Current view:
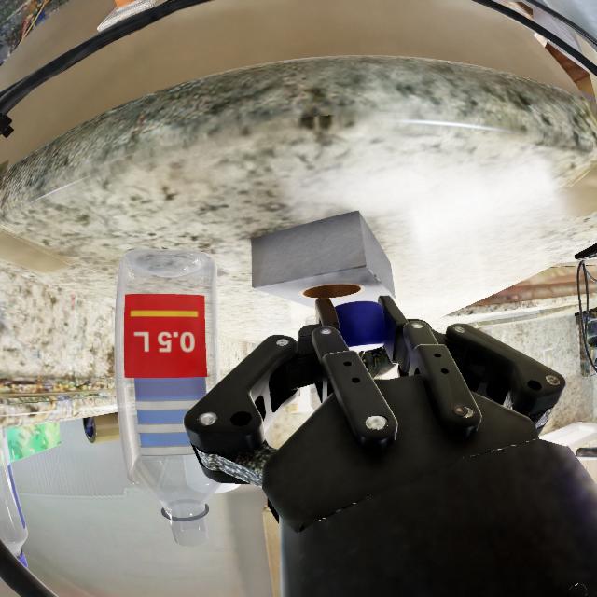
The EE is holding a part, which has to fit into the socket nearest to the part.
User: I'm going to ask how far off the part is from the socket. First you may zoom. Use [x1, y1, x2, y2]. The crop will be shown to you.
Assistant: [280, 220, 450, 390]
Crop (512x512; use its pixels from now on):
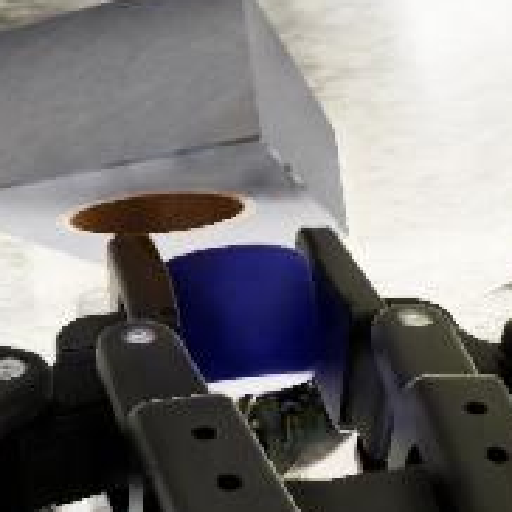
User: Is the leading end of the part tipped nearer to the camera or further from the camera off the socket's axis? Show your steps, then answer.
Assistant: If it were straight, the part would be seen about 80° from end-on
It's seen about 76° from end-on
Its tail end leans 80 - 76 = 4° nearer to the camera, so its leading end points further from the camera
=> Further
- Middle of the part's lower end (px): [226, 264]
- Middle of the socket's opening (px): [157, 216]
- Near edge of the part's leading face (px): [227, 242]
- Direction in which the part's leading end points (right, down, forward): [-0.06, -0.96, 0.29]
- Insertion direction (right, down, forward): [-0.06, -0.98, 0.21]
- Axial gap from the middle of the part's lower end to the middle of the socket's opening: 10.4 mm
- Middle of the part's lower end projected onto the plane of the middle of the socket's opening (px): [221, 208]
